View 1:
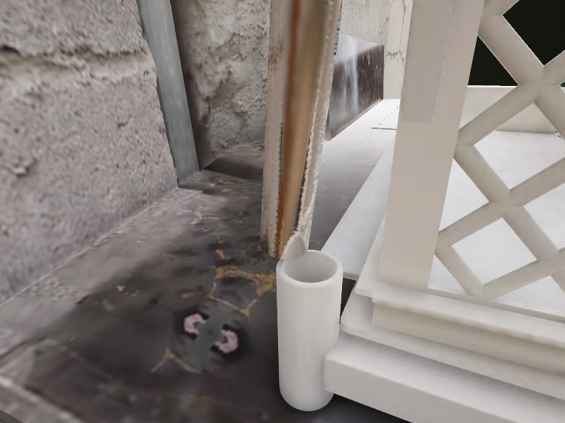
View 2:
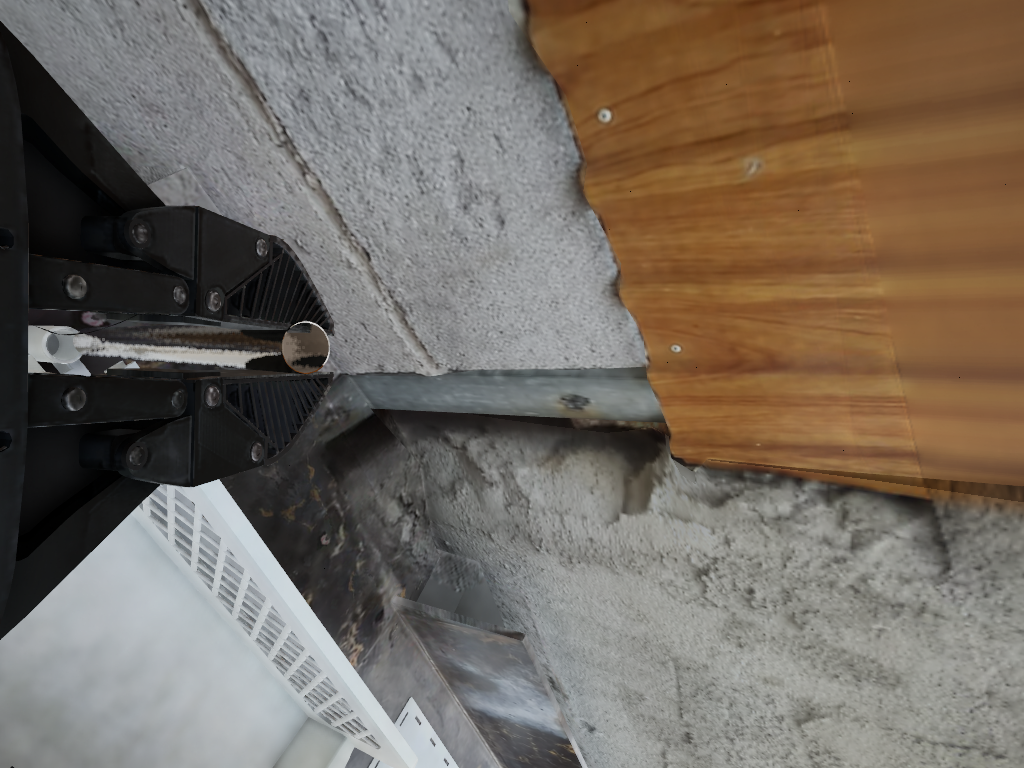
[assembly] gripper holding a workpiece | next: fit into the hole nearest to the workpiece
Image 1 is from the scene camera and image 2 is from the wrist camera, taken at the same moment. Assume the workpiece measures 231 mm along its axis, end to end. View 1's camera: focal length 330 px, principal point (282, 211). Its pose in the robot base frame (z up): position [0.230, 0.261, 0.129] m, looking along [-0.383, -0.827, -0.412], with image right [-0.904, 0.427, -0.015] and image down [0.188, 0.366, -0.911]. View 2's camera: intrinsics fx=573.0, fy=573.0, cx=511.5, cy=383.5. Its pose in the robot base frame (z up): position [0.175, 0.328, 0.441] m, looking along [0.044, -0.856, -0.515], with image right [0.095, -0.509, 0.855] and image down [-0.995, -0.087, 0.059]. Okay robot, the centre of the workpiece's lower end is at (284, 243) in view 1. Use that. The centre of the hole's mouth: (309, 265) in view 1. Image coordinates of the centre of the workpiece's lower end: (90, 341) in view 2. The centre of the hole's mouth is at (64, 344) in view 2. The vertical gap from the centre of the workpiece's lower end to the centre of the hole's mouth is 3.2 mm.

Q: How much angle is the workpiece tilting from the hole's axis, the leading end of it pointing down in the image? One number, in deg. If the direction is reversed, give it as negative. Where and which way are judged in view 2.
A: 0
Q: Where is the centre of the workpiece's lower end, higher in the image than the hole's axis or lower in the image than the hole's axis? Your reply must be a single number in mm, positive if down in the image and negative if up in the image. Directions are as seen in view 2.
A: -2.4
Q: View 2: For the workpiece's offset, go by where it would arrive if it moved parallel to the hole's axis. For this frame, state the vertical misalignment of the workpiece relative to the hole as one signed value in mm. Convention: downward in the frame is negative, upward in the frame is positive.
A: +2.4 mm
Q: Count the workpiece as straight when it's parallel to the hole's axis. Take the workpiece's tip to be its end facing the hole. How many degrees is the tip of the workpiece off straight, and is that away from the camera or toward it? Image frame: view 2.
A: 10°, away from the camera
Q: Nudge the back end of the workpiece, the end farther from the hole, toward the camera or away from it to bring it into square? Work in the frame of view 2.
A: Away from it
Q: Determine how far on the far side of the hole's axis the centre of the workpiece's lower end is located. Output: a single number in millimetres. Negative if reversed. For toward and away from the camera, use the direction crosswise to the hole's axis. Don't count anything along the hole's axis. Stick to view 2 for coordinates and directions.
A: 10.9
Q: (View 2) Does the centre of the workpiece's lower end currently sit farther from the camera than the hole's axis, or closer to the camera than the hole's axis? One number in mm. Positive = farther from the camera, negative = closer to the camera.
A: 10.9
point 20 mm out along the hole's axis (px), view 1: (310, 205)
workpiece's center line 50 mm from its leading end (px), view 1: (299, 81)
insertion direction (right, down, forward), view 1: [0.01, 0.91, 0.41]
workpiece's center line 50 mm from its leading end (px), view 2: (117, 342)
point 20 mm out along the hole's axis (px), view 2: (81, 345)
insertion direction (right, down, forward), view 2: [-0.86, -0.06, 0.51]
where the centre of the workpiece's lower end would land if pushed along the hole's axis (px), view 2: (87, 341)
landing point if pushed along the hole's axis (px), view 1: (284, 252)
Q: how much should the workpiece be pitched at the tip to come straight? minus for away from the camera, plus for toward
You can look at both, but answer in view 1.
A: +8°
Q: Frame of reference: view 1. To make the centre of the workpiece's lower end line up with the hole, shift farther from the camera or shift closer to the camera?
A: closer
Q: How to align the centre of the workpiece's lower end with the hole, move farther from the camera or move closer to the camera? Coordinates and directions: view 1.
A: closer
